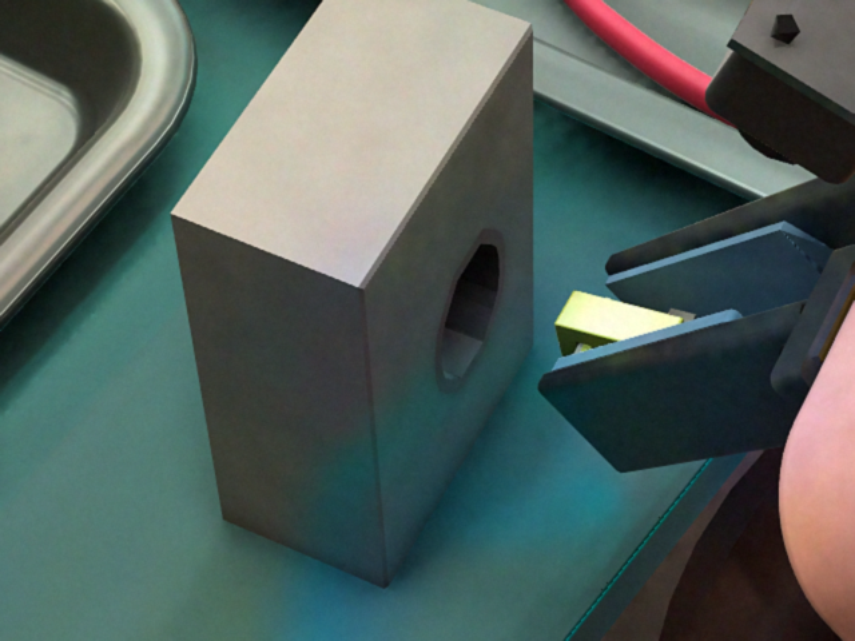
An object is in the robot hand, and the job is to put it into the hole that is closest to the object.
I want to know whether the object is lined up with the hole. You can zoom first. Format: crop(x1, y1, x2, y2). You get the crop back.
crop(330, 60, 660, 390)
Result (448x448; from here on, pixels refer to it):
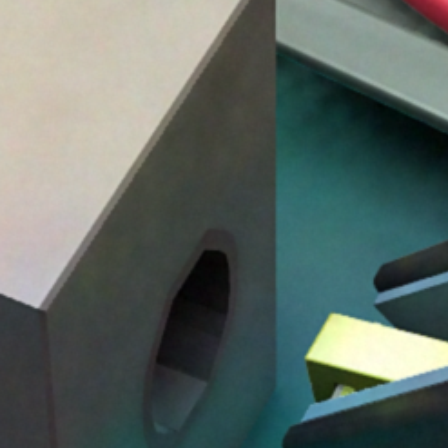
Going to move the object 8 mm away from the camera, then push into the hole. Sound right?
Not yet. Swing the object's rear end 6.0° down in the image and 8.2° away from the camera, pivoting on its leading end. Then make that move, and guide it straight in.
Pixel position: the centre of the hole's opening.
(191, 342)
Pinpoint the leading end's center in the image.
(331, 399)
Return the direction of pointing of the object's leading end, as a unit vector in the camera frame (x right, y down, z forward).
[-0.87, -0.23, 0.43]
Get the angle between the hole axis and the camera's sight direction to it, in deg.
73.6
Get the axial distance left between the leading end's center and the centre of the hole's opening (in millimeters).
22
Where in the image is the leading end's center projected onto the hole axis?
(345, 403)
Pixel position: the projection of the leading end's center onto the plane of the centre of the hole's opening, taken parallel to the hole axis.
(174, 337)
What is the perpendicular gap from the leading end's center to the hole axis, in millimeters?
8
